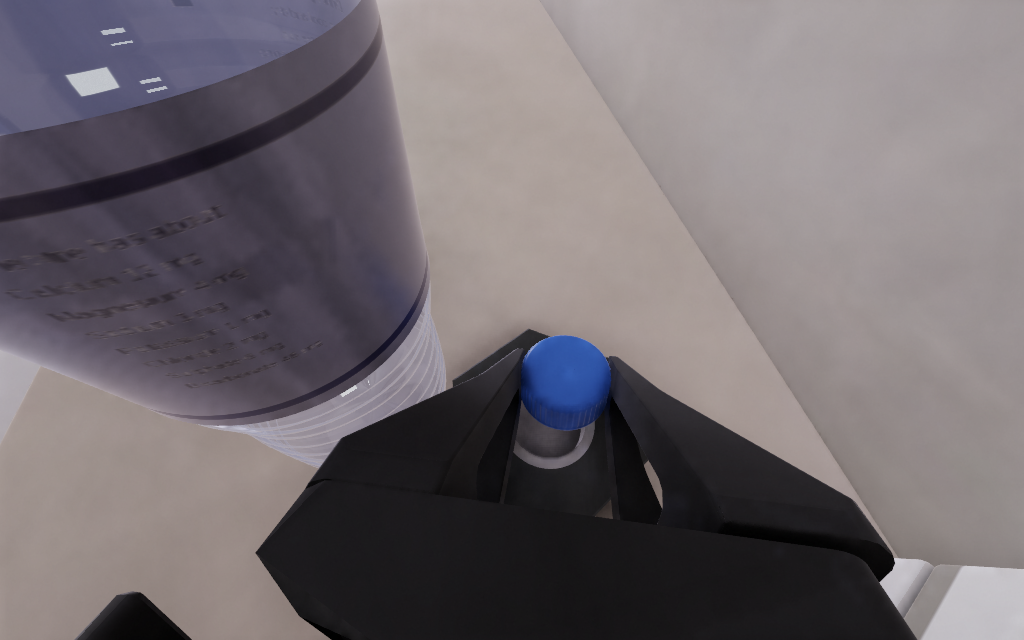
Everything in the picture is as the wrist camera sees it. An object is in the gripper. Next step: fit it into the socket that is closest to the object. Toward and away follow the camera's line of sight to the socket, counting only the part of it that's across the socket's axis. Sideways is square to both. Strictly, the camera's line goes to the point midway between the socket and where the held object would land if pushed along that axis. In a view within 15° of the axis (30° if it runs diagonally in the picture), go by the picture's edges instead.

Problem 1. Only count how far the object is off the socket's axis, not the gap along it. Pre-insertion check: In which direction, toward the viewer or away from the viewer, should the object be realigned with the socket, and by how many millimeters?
Toward the viewer, 4.1 mm
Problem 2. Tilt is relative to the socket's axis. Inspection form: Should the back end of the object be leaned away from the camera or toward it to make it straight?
The back end should be leaned 3° toward the camera.
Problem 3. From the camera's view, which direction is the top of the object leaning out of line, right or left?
Left
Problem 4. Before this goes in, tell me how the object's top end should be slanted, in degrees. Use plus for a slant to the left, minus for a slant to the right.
-10°
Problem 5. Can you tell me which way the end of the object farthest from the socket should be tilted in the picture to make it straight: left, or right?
Right
